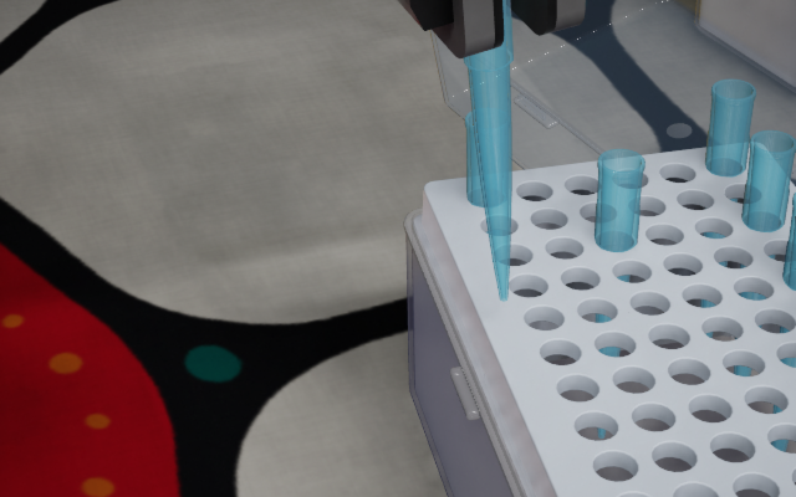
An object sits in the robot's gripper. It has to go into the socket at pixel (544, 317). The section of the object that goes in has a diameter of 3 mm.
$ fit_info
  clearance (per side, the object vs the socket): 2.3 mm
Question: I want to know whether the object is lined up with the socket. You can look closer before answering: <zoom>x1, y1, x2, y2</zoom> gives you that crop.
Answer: <zoom>370, 210, 600, 440</zoom>
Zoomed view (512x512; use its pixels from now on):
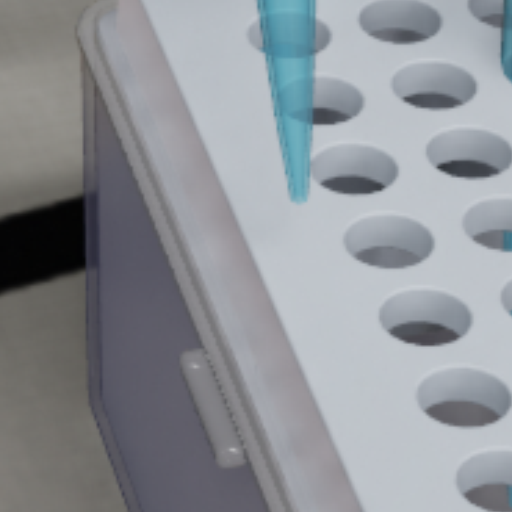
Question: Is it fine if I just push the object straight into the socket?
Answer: No. Tilt the object's upper end 4.9 degrees right and 2.4 degrees to the far side, pivoting on its lower end. Move the object 7.7 mm right and 4.5 mm to the far side. Then guide it straight in.
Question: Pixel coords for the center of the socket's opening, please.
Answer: (388, 239)
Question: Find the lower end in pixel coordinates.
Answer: (299, 198)
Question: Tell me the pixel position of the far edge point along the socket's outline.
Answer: (389, 212)
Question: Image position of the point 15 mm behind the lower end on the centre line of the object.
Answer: (289, 54)
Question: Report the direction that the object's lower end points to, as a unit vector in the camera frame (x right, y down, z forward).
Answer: [0.09, 0.79, 0.61]
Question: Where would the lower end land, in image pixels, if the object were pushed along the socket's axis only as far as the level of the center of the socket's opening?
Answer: (296, 267)
